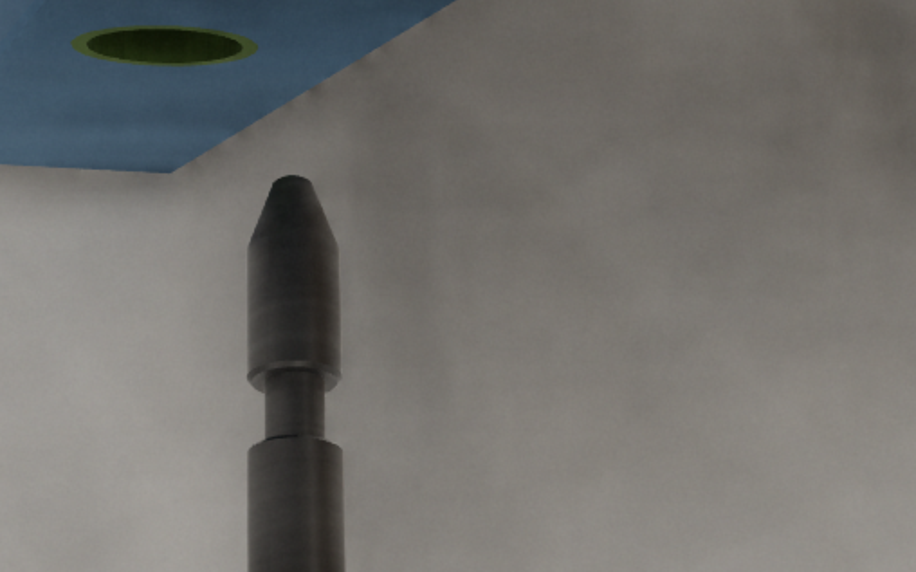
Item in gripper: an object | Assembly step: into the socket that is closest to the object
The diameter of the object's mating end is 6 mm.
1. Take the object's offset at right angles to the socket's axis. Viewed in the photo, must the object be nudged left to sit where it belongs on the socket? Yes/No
Yes
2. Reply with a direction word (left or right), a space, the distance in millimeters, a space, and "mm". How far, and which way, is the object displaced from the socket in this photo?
right 8.2 mm
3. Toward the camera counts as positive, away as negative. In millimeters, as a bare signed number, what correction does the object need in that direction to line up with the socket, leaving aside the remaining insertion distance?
-0.9
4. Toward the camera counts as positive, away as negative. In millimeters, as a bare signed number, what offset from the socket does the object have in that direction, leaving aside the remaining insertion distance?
0.9
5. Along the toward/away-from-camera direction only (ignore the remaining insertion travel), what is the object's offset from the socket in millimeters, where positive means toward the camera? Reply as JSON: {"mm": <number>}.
{"mm": 0.9}
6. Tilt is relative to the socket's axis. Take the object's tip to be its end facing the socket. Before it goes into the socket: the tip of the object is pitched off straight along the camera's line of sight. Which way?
Away from the lens
